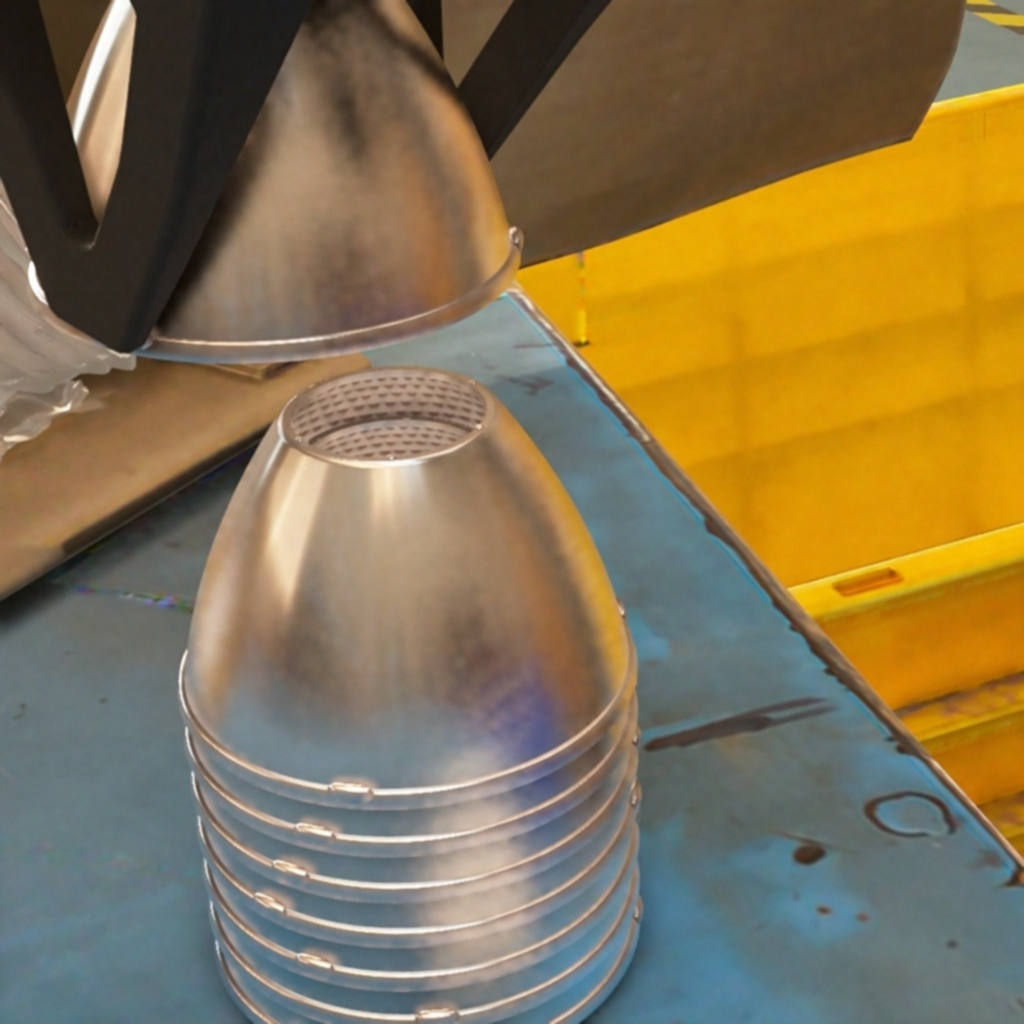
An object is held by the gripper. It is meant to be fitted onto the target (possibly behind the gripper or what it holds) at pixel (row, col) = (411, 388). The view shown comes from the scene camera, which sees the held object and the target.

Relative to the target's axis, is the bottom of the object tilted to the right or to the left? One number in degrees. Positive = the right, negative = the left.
-1

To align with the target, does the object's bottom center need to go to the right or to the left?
Right

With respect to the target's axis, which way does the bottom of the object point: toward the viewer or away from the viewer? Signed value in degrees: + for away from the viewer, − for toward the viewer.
-1

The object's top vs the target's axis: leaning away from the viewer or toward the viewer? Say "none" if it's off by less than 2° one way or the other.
none

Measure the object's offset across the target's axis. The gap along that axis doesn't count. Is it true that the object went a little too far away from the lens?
Yes

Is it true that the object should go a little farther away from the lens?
No

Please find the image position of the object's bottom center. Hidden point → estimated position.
(276, 266)

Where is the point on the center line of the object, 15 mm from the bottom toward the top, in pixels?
(268, 167)

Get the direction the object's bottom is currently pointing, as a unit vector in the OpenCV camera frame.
[0.02, 0.88, 0.47]

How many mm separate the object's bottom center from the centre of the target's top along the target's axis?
18 mm

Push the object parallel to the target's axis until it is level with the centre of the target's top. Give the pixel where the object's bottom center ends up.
(288, 379)
